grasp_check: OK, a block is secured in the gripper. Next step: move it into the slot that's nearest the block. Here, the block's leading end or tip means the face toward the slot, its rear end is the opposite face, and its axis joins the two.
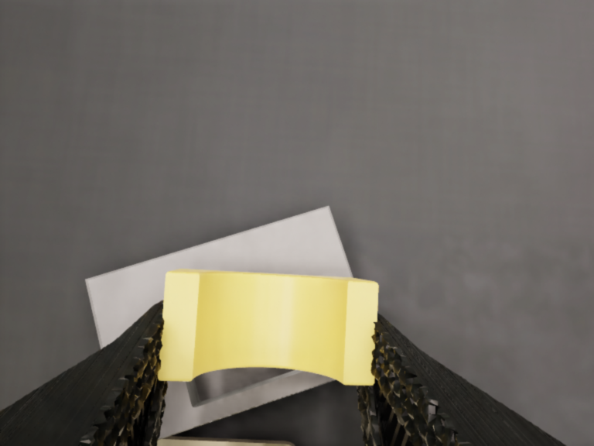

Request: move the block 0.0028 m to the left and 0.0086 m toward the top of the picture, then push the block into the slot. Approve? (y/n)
No. That move goes the wrong way. Swing the block's rear end 6.2° to the left and 8.4° toward the top of the picture, pivoting on its leading end. Turn it 20.1° anticlockwise, as seen from its rear end. Shift the block 0.0028 m to the left and 0.0086 m toward the bottom of the picture. Then push it straight in.
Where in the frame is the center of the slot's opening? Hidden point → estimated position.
(259, 342)
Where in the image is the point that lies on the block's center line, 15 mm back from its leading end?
(268, 323)
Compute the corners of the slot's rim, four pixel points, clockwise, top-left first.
(171, 328), (322, 280), (347, 356), (192, 408)
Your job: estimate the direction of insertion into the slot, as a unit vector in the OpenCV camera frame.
[-0.03, 0.22, 0.98]
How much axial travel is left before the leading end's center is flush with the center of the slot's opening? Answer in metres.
Can't tell exactly from nearly end-on: probably 0.0080 to 0.0280 m. A side view would settle it.
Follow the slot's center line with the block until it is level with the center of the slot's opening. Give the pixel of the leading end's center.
(267, 318)
